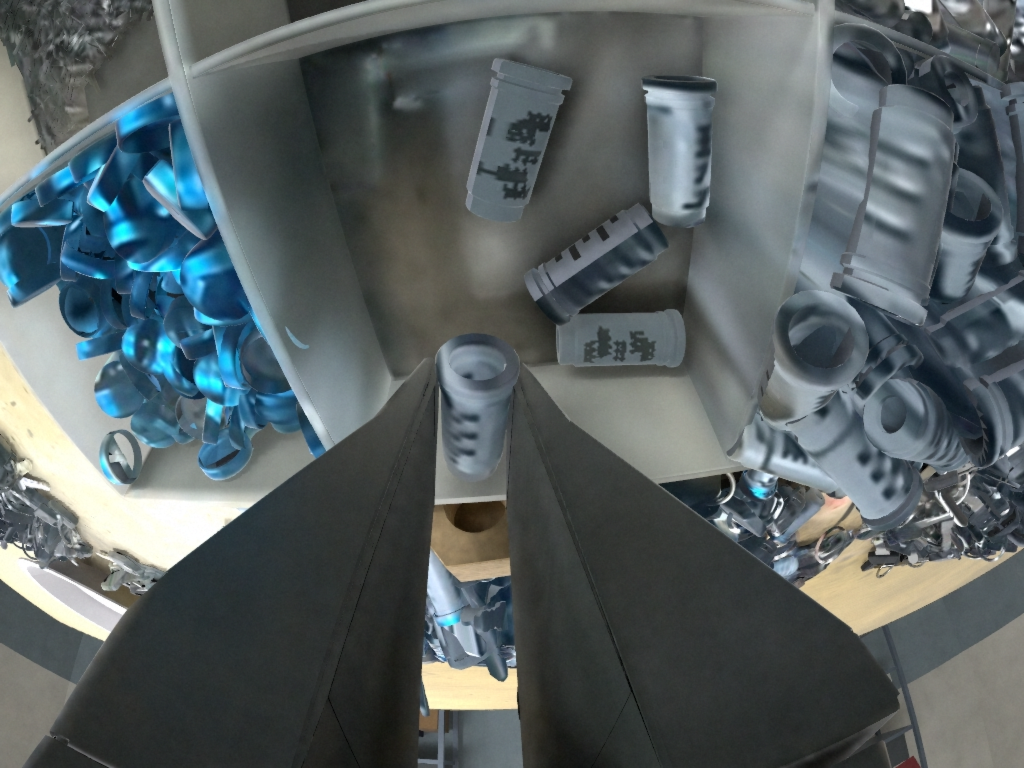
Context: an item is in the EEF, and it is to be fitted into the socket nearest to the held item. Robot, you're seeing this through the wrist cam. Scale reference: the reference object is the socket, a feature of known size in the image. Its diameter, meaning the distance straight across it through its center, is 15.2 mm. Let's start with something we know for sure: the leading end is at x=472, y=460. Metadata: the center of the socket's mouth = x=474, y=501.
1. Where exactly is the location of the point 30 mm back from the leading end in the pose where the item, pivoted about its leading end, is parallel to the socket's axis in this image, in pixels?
x=452, y=389
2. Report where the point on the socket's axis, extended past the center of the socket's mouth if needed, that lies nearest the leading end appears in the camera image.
x=469, y=485
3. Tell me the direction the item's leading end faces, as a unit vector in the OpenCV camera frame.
[-0.10, 0.70, 0.71]
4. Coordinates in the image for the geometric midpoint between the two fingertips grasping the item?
x=473, y=423
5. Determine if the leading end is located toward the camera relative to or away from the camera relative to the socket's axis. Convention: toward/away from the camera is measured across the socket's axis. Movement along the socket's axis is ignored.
Away
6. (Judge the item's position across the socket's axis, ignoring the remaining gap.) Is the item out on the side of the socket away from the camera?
Yes
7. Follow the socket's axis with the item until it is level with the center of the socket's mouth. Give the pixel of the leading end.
x=477, y=478
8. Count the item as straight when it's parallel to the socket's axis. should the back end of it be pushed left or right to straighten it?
left
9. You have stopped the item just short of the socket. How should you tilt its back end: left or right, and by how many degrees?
Left, 10.6°
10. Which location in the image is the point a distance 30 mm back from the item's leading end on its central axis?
x=477, y=359
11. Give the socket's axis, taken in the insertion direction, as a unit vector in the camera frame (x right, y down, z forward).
[0.03, 0.53, 0.85]
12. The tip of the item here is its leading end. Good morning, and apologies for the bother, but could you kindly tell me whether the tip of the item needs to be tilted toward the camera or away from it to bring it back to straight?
Away
